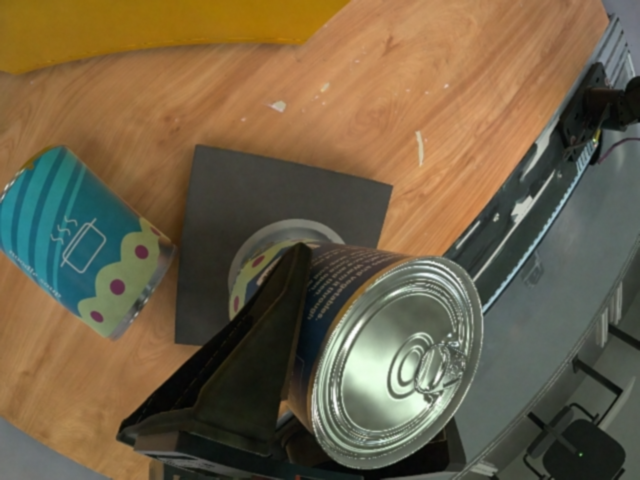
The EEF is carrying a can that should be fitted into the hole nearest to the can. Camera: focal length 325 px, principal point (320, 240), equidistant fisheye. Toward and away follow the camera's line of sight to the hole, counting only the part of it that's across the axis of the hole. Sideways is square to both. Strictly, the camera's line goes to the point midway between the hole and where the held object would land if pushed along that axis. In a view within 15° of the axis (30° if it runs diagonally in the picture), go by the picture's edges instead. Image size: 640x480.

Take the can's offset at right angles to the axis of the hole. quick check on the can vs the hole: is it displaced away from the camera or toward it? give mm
toward the camera, 7 mm

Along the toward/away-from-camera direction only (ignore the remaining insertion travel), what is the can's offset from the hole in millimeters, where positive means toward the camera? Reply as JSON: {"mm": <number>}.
{"mm": 7}

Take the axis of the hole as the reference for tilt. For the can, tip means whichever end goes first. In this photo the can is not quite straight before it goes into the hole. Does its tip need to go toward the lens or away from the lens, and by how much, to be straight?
Toward the lens, 7°

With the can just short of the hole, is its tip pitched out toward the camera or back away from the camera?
Back away from the camera

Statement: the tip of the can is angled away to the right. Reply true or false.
false

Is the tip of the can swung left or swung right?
It's swung left.
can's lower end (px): (292, 302)
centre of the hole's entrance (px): (293, 282)
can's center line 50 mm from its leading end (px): (332, 326)
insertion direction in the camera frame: [-0.31, -0.30, 0.90]
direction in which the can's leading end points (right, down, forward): [-0.48, -0.07, 0.88]
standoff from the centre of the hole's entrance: 37 mm
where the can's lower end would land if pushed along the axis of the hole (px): (280, 279)
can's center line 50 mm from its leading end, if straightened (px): (316, 347)
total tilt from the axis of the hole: 16°
